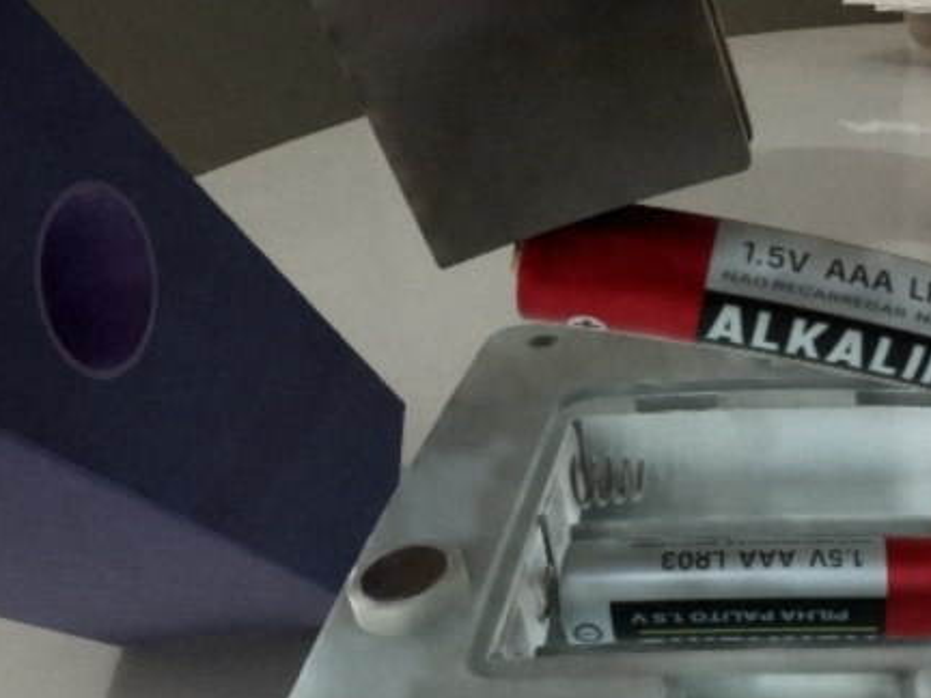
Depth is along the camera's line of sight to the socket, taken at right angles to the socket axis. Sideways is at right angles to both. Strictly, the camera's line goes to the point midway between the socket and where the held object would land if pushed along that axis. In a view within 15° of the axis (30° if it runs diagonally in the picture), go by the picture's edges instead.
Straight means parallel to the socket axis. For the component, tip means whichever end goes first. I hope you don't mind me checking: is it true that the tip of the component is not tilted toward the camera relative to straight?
No

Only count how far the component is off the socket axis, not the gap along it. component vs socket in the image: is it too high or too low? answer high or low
low

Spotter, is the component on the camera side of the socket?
No

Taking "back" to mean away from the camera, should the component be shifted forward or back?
forward

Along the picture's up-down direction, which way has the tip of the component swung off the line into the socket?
Upward
